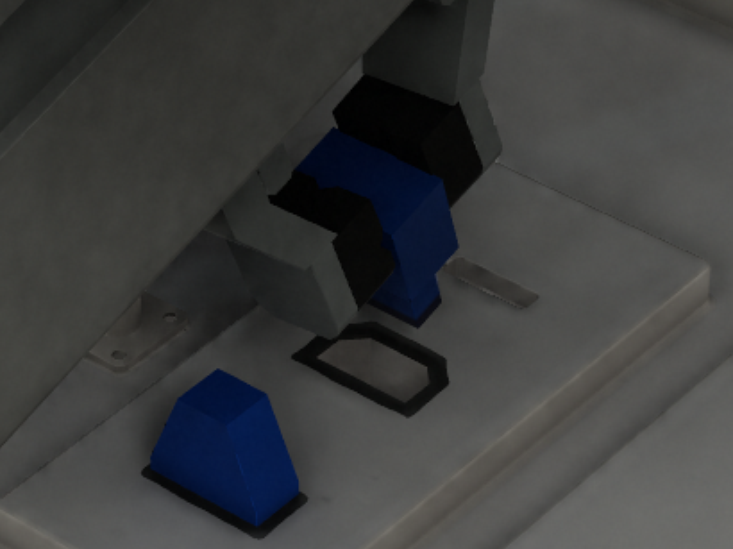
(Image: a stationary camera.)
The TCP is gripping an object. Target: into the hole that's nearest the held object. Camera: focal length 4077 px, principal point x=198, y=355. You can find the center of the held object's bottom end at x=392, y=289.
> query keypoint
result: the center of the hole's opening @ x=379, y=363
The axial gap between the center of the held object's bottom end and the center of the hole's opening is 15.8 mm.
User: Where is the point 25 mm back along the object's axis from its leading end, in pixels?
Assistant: x=363, y=184
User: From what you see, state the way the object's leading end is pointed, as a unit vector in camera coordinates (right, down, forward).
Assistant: [0.21, 0.61, 0.77]
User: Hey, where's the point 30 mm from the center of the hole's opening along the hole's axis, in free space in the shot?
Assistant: x=379, y=209
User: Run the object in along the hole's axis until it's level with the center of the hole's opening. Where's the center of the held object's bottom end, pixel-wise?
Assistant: x=391, y=369
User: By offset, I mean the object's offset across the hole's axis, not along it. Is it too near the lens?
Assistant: Yes
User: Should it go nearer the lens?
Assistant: No
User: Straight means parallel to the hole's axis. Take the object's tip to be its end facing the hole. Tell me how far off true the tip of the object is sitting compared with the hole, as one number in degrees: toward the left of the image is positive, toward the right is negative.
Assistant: -9.9°
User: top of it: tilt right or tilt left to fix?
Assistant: right
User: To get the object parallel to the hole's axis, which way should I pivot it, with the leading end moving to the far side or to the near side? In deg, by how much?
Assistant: Near side, 12.9°
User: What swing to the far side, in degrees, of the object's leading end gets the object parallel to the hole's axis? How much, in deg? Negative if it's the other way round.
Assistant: -12.9
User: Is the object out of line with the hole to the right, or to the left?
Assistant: right
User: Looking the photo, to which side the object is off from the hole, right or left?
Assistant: Right
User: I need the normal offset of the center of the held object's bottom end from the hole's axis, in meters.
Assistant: 0.0024 m
